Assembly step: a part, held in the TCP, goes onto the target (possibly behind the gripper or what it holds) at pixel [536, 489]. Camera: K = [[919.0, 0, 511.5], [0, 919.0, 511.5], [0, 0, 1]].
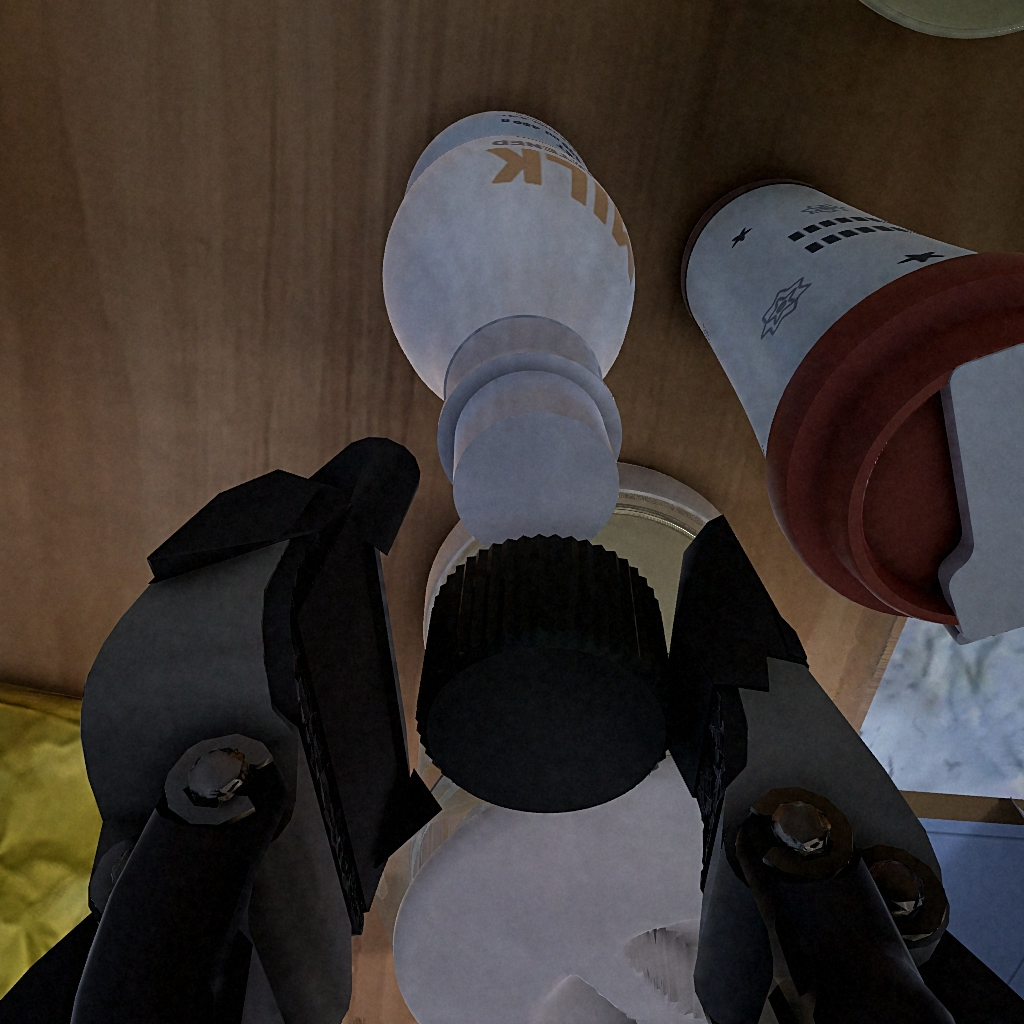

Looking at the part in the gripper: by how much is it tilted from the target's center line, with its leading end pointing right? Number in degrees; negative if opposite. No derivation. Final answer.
5
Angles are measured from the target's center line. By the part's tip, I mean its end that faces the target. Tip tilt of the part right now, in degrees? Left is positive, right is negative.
-5°
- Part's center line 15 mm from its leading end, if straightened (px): [554, 700]
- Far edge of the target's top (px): [544, 559]
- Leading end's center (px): [545, 627]
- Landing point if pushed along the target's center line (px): [534, 533]
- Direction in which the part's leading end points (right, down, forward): [0.03, -0.56, 0.83]
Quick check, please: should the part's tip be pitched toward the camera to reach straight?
No
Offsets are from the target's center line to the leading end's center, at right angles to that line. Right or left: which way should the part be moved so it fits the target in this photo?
right
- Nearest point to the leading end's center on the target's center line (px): [548, 578]
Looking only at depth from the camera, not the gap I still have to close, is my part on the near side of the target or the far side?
It's on the far side.
